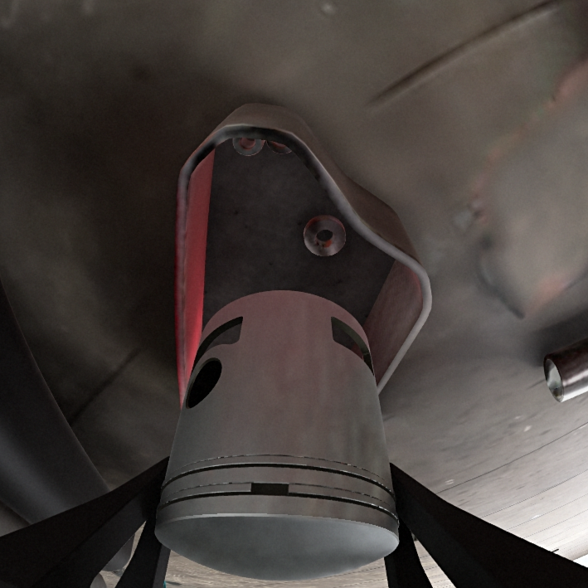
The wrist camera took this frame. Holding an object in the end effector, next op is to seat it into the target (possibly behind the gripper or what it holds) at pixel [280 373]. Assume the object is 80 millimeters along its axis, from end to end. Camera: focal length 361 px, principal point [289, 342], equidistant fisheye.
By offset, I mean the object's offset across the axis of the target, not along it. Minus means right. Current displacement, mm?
-1.2 mm
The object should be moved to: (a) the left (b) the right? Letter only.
a
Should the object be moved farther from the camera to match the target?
Yes
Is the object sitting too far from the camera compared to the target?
No
